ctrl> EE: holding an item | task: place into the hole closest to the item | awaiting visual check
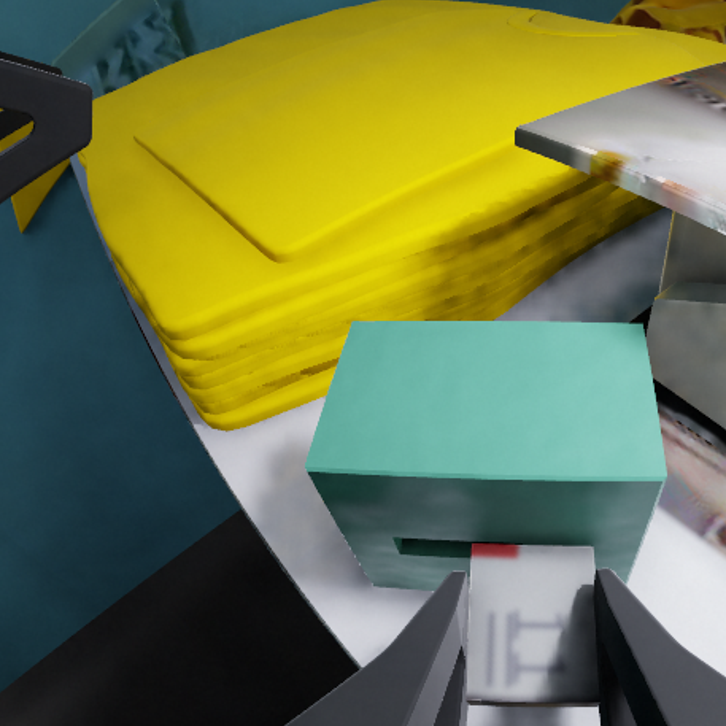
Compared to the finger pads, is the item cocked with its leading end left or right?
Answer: Right
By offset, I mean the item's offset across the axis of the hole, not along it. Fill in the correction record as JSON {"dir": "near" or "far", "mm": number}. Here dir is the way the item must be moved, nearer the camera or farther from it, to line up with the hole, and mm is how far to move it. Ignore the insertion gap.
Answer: {"dir": "far", "mm": 2.8}
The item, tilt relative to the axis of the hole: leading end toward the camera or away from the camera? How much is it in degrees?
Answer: Toward, 3 degrees
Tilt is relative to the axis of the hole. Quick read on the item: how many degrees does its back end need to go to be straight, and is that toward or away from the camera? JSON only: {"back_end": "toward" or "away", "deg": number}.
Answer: {"back_end": "toward", "deg": 3}
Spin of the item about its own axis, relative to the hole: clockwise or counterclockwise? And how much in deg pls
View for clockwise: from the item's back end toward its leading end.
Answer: Clockwise, 1 degree
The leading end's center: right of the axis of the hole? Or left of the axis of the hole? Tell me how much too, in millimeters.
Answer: Right, 15.7 mm
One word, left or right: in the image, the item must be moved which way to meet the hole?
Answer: left
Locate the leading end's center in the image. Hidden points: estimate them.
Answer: [532, 550]
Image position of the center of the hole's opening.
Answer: [458, 549]
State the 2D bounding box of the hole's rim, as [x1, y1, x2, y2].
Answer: [392, 537, 523, 560]
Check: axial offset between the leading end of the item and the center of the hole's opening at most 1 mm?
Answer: Yes
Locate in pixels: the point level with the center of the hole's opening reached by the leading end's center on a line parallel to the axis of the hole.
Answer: [532, 548]
